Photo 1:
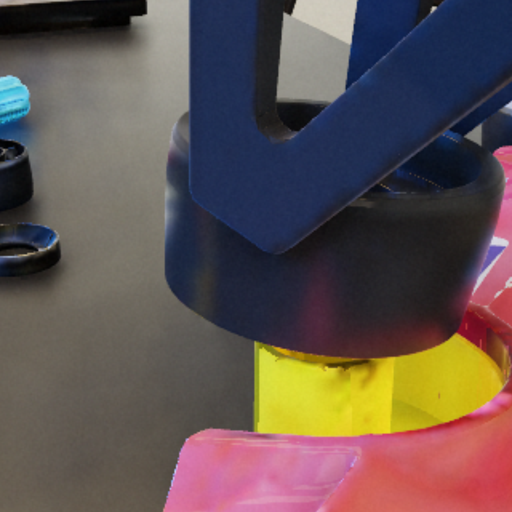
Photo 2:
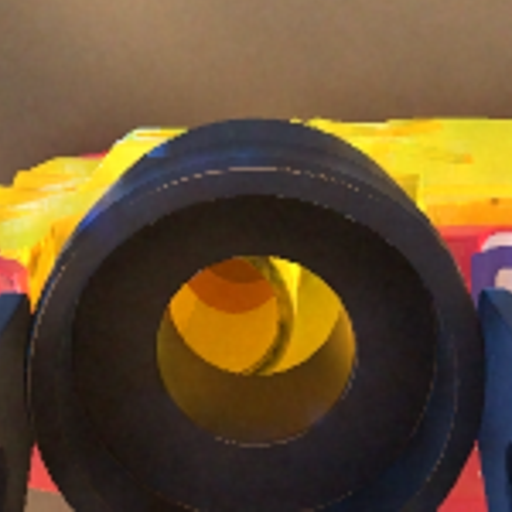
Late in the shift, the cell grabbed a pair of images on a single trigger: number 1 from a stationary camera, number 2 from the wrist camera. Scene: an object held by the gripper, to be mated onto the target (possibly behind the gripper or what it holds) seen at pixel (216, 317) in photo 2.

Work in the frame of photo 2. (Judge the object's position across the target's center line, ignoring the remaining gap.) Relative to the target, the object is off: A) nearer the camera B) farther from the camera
A
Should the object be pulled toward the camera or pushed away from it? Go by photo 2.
pushed
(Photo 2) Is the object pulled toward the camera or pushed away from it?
pulled
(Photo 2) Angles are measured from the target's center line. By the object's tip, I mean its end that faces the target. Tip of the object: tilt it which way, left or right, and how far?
5.5° to the right
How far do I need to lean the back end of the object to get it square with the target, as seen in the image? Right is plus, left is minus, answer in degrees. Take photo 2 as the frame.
-5.5°
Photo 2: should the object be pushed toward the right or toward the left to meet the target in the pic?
toward the left
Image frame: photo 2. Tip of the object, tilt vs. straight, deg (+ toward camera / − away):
5.7°
